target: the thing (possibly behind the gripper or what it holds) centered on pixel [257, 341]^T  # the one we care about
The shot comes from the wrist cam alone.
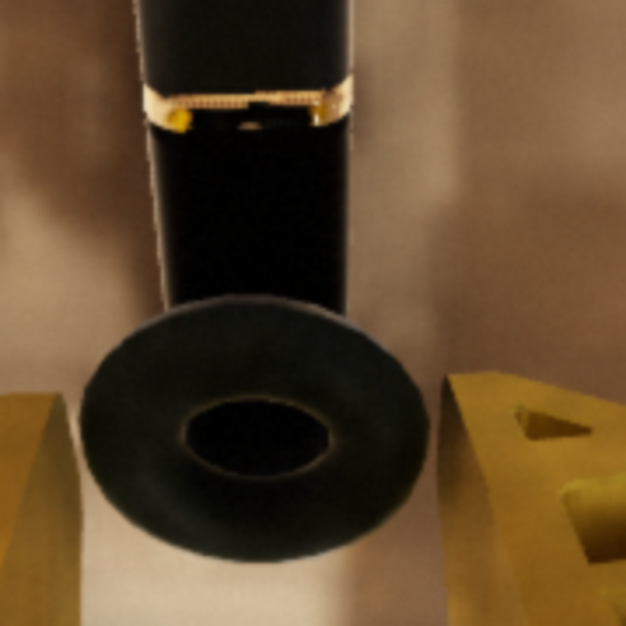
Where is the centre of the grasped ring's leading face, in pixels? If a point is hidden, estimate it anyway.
[255, 410]

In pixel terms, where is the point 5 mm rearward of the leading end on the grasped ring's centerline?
[256, 457]

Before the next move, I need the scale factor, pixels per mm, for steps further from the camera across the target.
9.0

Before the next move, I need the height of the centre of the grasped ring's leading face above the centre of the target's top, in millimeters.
5

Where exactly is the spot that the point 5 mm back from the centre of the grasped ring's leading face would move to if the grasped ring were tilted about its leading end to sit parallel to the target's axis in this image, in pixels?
[256, 458]

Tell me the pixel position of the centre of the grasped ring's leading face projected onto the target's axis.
[258, 382]

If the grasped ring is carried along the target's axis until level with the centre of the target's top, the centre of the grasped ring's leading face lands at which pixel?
[254, 369]

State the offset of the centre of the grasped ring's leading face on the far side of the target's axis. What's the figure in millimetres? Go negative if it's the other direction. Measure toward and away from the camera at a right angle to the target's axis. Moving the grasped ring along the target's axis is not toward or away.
3

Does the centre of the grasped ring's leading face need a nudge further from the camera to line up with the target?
No

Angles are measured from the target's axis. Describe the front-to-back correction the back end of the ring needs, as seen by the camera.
Leaning away from the camera
